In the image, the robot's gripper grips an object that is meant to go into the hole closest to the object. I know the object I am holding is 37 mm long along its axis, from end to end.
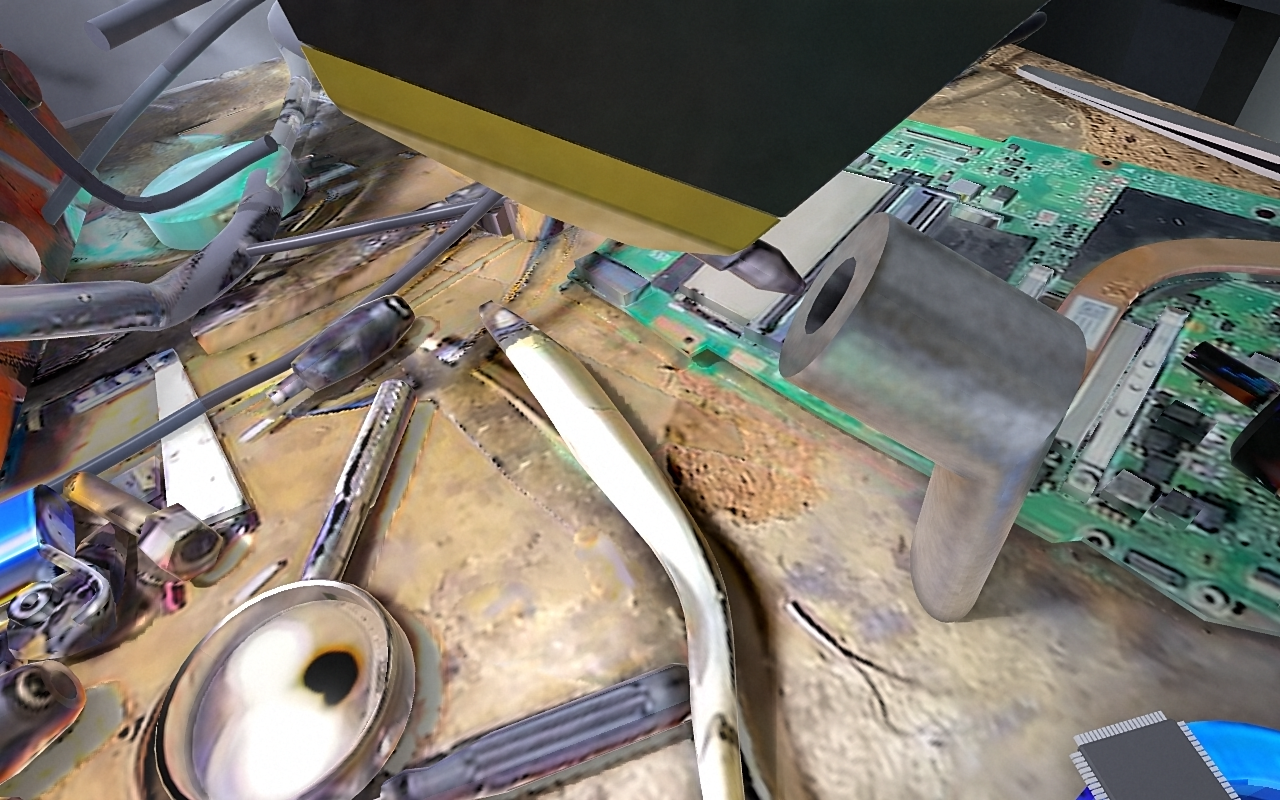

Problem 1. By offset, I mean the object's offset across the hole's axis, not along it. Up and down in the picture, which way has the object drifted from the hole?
Down

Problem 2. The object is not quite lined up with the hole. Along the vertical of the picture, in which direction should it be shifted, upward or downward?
Upward

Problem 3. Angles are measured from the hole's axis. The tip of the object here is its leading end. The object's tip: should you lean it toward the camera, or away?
toward

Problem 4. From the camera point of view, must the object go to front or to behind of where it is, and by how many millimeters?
To behind, 1.3 mm
